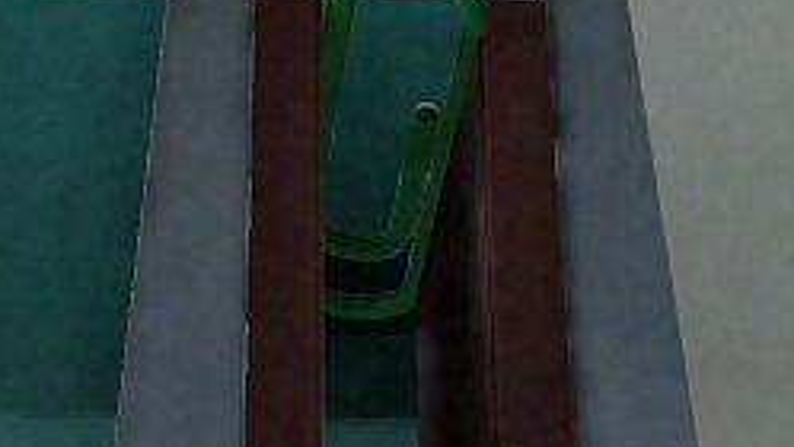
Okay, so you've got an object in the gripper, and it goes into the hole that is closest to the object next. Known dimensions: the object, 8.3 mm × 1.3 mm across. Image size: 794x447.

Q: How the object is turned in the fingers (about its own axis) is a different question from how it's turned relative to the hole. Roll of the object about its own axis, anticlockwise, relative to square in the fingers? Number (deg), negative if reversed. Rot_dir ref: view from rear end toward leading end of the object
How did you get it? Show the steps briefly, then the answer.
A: Across its leading end, its midline runs from (282, 298) to (397, 323)
Square in the fingers, that would run from (281, 308) to (397, 313)
So it's rolled about 11° clockwise
So: -11

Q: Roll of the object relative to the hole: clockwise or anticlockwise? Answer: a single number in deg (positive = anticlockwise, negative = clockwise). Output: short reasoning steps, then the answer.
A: Across its leading end, its midline runs from (282, 298) to (397, 323)
Matched to the hole, that would run from (281, 308) to (397, 313)
So it's rolled about 12° clockwise
So: -12

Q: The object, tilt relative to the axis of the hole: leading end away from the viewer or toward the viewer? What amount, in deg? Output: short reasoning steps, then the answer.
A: If it were straight, the object would be seen about 29° from end-on
It's seen about 30° from end-on
Its rear end leans 30 - 29 = 1° away from the viewer, so its leading end points toward the viewer
So: 1° toward

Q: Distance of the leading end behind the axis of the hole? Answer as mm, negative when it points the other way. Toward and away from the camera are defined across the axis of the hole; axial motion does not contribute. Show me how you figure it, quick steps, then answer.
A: Leading end at (339, 311), hole at (336, 291)
Gap along the axis ≈ 1.1 mm
Pushed straight in, it lands at (338, 321)
Its miss has a component of 29.5 px toward the viewer
Scale that way ≈ 17.03 px/mm
Offset = 29.5 / 17.03 = 1.7 mm
So: -1.7
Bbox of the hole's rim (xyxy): [220, 246, 451, 338]
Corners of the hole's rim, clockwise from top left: (222, 246), (448, 253), (451, 338), (220, 331)
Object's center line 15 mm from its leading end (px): (369, 151)
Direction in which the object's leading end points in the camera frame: [-0.10, 0.61, 0.79]
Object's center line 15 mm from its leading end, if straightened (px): (366, 157)
